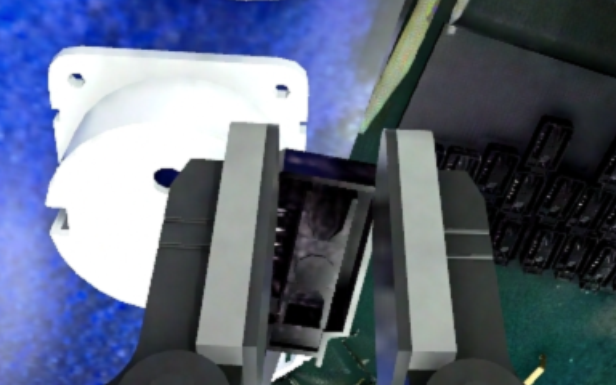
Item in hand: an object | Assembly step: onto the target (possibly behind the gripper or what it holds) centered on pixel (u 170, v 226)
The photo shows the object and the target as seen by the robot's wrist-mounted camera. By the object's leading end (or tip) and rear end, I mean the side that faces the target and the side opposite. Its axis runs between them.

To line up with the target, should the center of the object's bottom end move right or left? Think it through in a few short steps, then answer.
Leading end at (309, 244), target at (170, 226)
Gap along the axis ≈ 7.6 mm
Pushed straight on, it lands at (310, 215)
Its miss has a component of 137.6 px right
Scale that way ≈ 5.94 px/mm
Offset = 137.6 / 5.94 = 23.2 mm
Answer: Left
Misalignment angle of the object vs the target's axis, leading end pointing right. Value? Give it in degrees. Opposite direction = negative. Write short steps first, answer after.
Leading end at (309, 244)
10 mm back along its center line: (308, 280)
If it were straight, that would be at (308, 287)
The difference has a component of 1.5 px left
At about 6.49 px/mm, that's 1.5 / 6.49 = 0.2 mm
Its rear end leans asin(0.2 / 10) = 1° that way, so its leading end points right
Answer: 1
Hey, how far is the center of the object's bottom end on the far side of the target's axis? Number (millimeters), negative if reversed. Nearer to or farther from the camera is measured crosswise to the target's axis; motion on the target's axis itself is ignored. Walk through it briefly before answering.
Leading end at (309, 244), target at (170, 226)
Gap along the axis ≈ 7.6 mm
Pushed straight on, it lands at (310, 215)
Its miss has a component of 26.4 px to the near side
Scale that way ≈ 4.55 px/mm
Offset = 26.4 / 4.55 = 5.8 mm
Answer: -5.8
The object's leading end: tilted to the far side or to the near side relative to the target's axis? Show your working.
If it were straight, the object would be seen about 41° from end-on
It's seen about 33° from end-on
Its rear end leans 41 - 33 = 8° to the near side, so its leading end points to the far side
Answer: Far side
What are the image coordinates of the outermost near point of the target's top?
(177, 124)
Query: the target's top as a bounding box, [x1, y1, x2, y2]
[46, 124, 290, 313]
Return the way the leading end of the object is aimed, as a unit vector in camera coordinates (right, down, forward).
[-0.04, -0.45, 0.89]
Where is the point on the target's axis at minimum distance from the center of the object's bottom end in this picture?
(163, 256)
